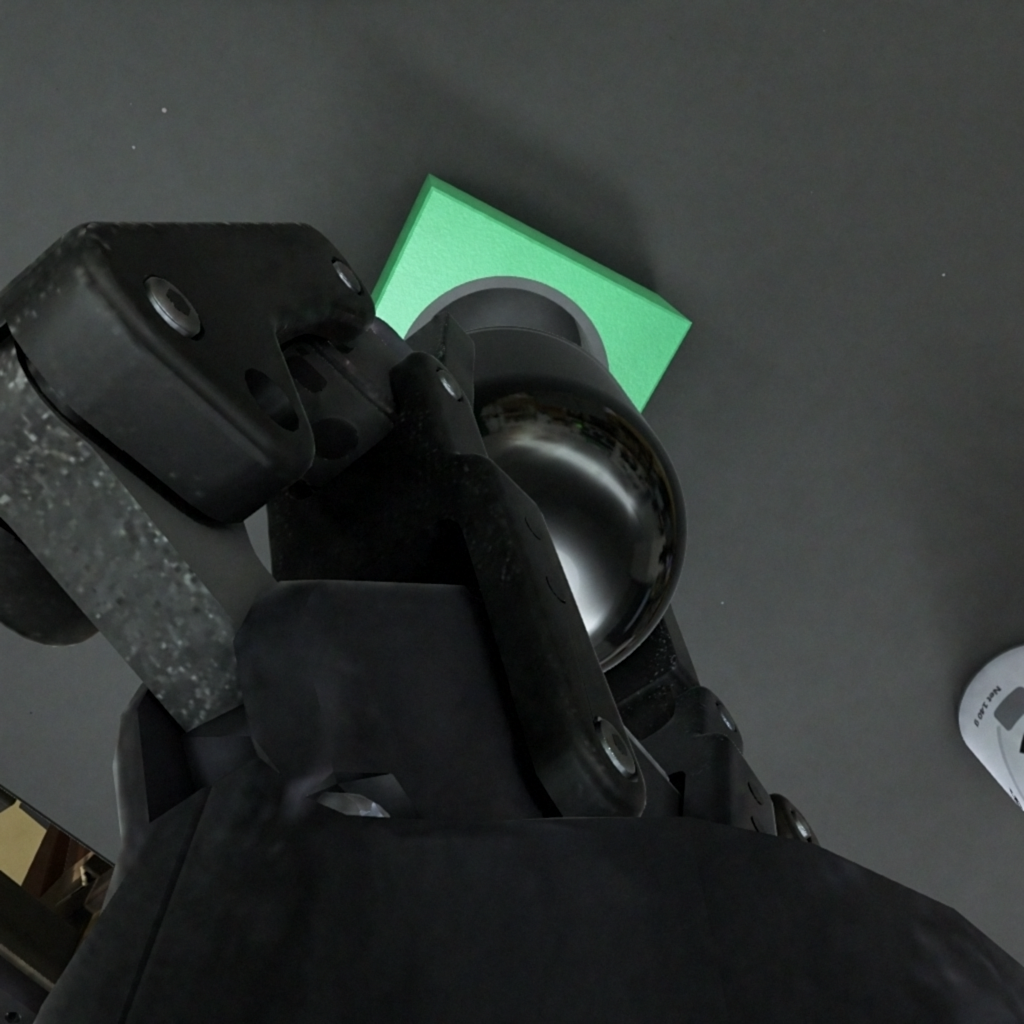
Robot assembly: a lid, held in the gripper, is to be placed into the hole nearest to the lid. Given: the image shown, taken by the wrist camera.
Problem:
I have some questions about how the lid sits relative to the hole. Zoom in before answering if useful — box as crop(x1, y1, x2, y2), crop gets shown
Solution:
crop(210, 150, 760, 700)
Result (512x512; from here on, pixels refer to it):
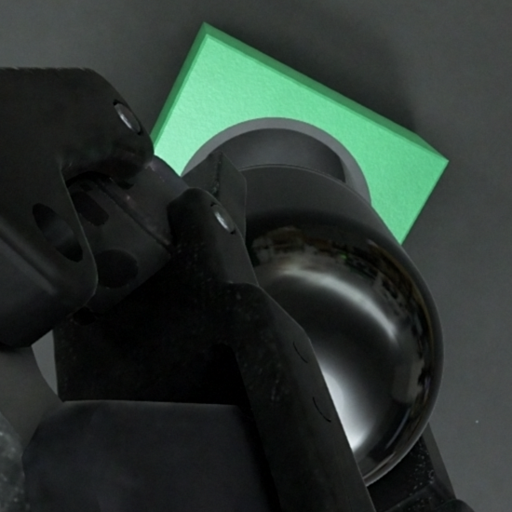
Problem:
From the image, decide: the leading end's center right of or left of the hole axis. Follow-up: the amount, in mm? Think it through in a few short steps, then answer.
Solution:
Leading end at (272, 293), hole at (272, 219)
Gap along the axis ≈ 97.6 mm
Pushed straight in, it lands at (244, 184)
Its miss has a component of 27.3 px left
Scale that way ≈ 3.4 px/mm
Offset = 27.3 / 3.4 = 8.0 mm
Answer: 8.0 mm left
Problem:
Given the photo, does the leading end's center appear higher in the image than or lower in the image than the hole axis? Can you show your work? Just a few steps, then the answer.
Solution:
Leading end at (272, 293), hole at (272, 219)
Gap along the axis ≈ 97.6 mm
Pushed straight in, it lands at (244, 184)
Its miss has a component of 35.3 px up in the image
Scale that way ≈ 3.33 px/mm
Offset = 35.3 / 3.33 = 10.6 mm
Answer: Higher
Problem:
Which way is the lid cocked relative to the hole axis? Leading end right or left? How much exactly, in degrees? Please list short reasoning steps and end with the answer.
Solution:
Leading end at (272, 293)
10 mm back along its center line: (277, 310)
If it were straight, that would be at (276, 310)
The difference has a component of 0.5 px right
At about 5.19 px/mm, that's 0.5 / 5.19 = 0.1 mm
Its tail end leans asin(0.1 / 10) = 1° that way, so its leading end points left
Answer: 1° left
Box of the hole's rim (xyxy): [181, 128, 361, 304]
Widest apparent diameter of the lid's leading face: 262 px
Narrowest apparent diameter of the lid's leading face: 246 px
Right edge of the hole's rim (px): (361, 217)
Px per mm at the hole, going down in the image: 3.3
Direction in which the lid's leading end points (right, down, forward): [-0.10, -0.37, 0.93]
